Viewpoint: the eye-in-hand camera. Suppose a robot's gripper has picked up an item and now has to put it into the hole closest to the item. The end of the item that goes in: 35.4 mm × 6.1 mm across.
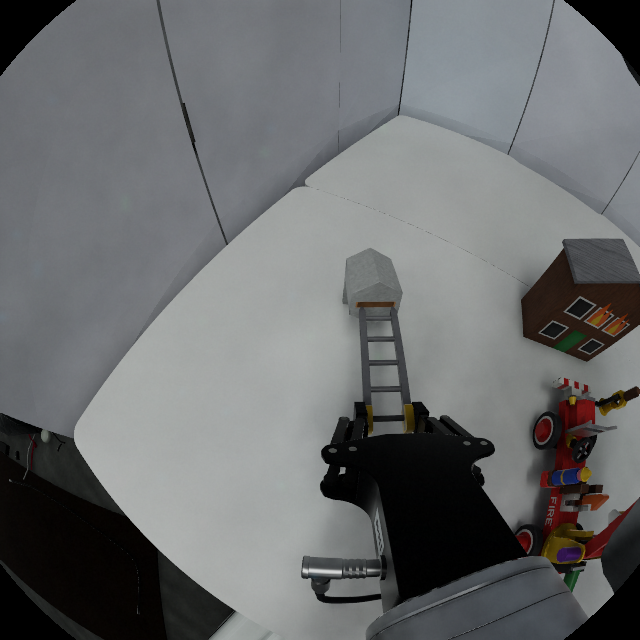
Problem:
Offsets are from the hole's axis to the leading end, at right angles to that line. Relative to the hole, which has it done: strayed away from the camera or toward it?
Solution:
toward

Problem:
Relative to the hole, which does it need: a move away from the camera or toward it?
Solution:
away

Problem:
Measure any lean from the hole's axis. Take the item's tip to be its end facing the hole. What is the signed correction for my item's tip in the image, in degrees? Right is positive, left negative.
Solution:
-3.6°
